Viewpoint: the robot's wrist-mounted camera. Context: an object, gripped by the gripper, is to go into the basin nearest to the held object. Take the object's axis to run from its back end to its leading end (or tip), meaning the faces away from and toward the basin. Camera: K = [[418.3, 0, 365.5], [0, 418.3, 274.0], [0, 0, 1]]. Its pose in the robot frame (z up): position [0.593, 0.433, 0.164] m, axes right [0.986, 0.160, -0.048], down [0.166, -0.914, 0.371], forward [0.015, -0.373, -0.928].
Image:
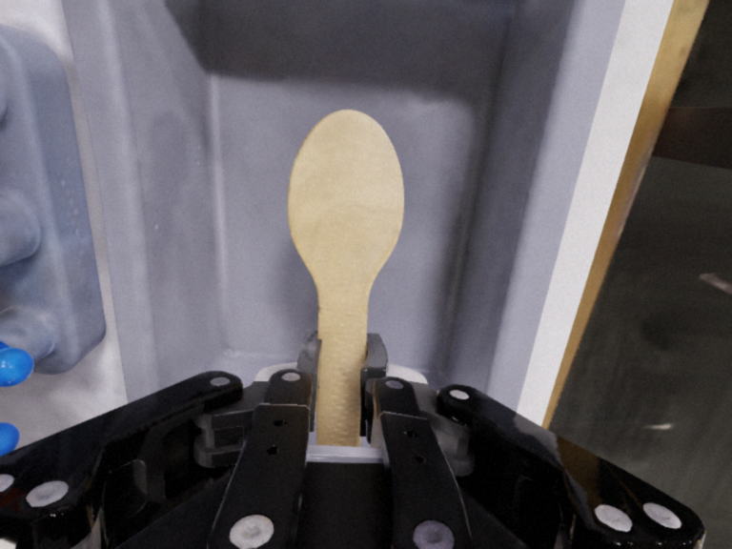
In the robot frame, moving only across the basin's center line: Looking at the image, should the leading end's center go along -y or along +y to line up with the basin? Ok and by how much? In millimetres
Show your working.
Move right ≈ -18.2 mm, along [0.99, -0.13, 0.00]
Move farther from the camera ≈ -24.7 mm, along [-0.13, -0.99, 0.00]
y: -18.2 × -0.13 + -24.7 × -0.99 = 26.8 mm
So: +y, 26.8 mm
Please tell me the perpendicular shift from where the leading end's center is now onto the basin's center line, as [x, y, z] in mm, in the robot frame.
[-14.9, 26.8, 0.0]
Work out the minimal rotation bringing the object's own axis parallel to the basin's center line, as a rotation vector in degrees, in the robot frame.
[11, -3, 0]
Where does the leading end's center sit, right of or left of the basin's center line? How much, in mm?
right, 18.2 mm
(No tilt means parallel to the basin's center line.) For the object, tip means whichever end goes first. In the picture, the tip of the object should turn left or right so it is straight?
right
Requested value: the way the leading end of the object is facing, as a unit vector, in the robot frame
[-0.05, -0.18, -0.98]
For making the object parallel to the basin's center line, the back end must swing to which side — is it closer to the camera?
no
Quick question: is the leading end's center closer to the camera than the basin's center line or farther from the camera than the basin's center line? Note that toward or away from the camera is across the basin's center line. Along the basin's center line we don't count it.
farther
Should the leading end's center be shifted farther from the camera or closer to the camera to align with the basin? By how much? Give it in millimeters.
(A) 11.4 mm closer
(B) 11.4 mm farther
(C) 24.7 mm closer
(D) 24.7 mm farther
C
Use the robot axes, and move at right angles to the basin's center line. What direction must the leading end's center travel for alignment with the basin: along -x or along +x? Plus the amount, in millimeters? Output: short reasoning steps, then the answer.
Move right ≈ -18.2 mm, along [0.99, -0.13, 0.00]
Move farther from the camera ≈ -24.7 mm, along [-0.13, -0.99, 0.00]
x: -18.2 × 0.99 + -24.7 × -0.13 = -14.8 mm
So: -x, 14.8 mm
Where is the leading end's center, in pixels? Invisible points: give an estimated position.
(346, 331)
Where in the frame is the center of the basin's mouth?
(324, 243)
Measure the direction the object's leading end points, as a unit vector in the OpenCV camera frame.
[-0.04, -0.20, 0.98]
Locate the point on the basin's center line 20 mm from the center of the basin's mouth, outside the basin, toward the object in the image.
(316, 260)
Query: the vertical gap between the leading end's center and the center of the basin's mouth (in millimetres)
20.2 mm
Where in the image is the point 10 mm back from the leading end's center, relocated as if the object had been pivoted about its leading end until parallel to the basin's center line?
(344, 345)
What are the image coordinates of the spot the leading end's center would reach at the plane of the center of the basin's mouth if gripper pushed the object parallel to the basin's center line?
(351, 308)
